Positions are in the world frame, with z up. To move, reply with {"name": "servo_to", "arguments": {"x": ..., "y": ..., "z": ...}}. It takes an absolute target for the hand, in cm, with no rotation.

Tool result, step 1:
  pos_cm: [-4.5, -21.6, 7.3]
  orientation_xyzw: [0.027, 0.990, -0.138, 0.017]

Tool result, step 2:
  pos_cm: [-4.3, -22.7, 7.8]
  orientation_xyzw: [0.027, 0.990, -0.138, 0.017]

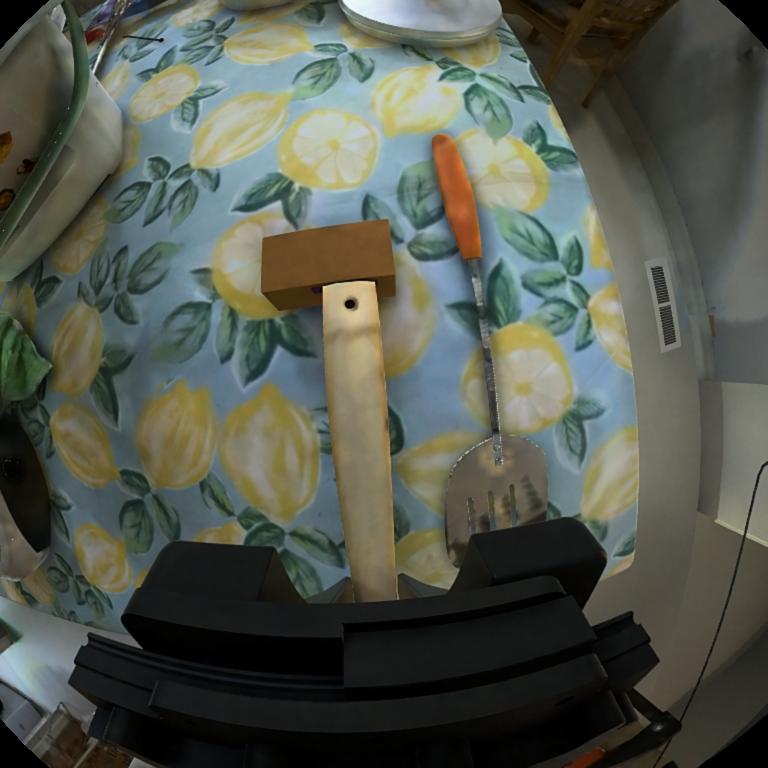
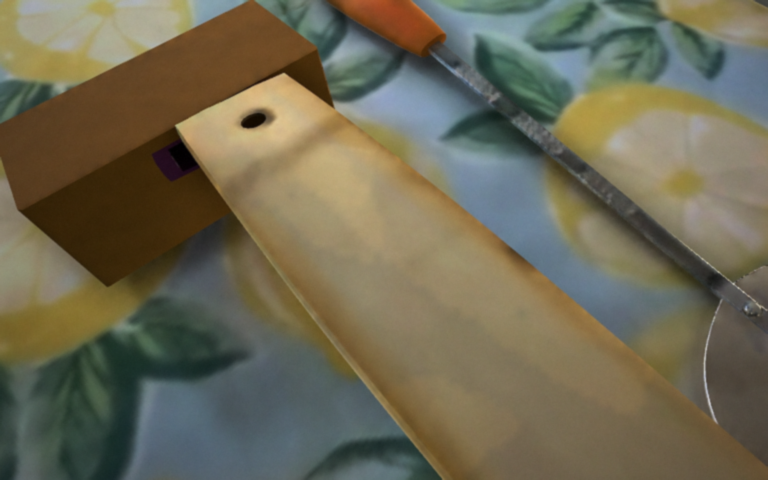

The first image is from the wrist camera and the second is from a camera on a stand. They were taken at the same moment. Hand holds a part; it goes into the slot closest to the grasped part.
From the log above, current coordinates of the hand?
[-4.3, -22.7, 7.8]
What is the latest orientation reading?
[0.027, 0.990, -0.138, 0.017]
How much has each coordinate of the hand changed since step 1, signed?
[0.2, -1.1, 0.5]
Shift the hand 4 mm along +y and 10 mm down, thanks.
{"name": "servo_to", "arguments": {"x": -4.3, "y": -22.3, "z": 6.8}}
